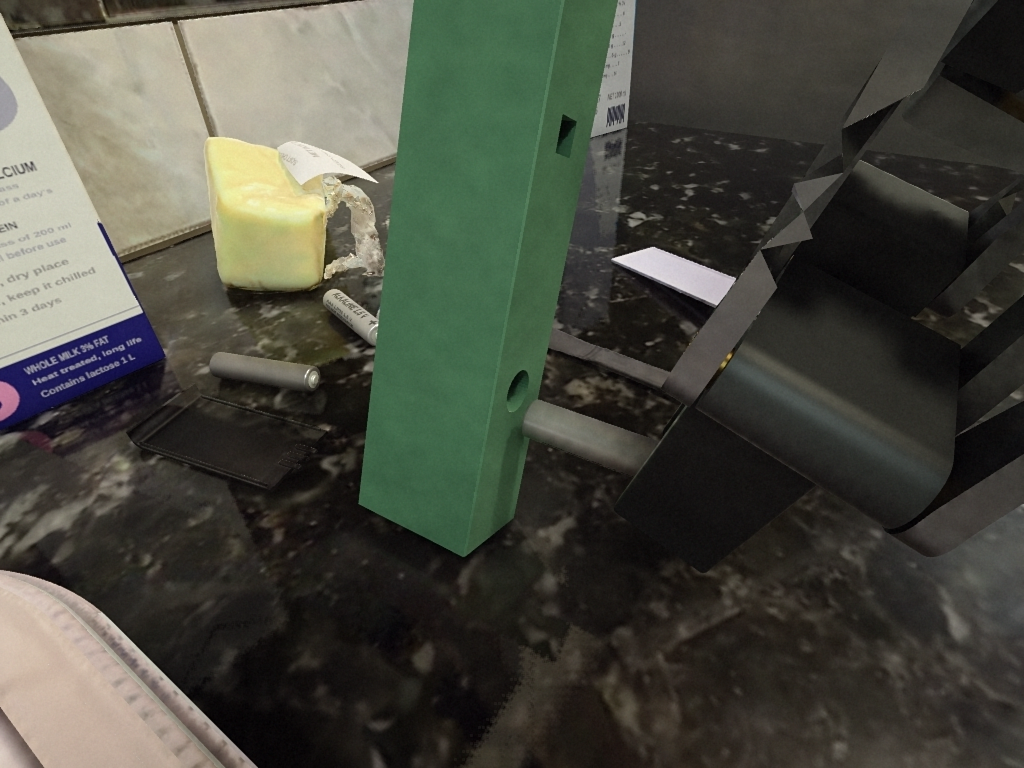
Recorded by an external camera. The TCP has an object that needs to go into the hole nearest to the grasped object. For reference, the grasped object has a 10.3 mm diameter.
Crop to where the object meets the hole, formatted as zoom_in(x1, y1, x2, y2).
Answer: zoom_in(430, 260, 660, 490)
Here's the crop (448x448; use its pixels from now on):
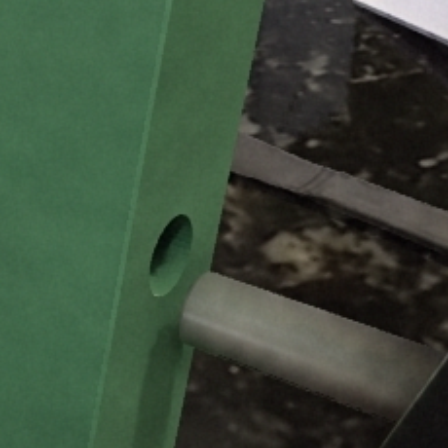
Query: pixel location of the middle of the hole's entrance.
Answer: (171, 255)
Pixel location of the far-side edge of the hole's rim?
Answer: (187, 261)
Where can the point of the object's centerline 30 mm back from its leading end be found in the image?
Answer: (407, 383)
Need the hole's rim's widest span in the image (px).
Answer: 86 px
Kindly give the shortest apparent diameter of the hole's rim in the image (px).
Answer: 35 px
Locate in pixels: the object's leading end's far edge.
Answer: (207, 310)
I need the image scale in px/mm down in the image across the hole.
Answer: 7.7
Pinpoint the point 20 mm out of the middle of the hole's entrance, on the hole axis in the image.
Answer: (311, 303)
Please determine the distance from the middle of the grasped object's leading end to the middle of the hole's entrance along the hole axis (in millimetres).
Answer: 3.2 mm
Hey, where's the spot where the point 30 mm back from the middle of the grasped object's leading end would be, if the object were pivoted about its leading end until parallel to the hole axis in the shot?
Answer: (407, 383)
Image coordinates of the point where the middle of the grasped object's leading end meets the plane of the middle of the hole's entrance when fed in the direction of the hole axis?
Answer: (172, 298)
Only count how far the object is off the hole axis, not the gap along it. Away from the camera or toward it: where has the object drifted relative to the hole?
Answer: Away from it
